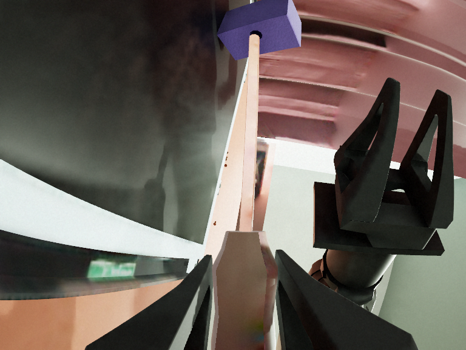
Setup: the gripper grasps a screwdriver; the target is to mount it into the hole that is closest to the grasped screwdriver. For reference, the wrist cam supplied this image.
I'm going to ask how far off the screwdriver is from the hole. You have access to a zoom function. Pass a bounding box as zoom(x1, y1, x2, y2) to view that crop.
zoom(220, 0, 320, 100)
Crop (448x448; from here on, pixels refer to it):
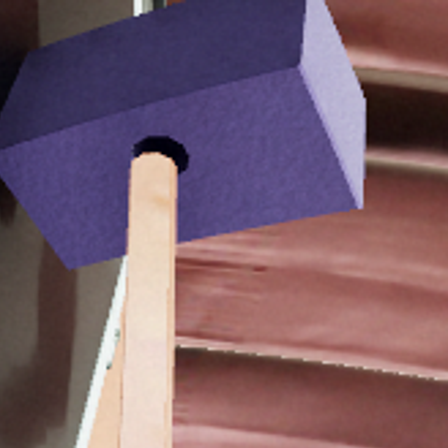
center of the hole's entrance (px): x=159, y=157
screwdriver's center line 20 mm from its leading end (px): x=154, y=281
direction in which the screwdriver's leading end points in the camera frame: [0.04, -0.98, 0.18]
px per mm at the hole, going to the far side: 5.4
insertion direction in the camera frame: [0.20, -0.93, 0.31]
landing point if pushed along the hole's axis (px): x=160, y=138

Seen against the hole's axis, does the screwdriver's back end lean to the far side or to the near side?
far side

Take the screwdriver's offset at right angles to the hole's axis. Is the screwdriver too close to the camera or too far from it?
Too close

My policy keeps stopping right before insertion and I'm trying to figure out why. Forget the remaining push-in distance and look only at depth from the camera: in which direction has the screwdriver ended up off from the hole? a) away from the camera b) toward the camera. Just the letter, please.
b

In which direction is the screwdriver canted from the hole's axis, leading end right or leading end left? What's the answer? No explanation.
left
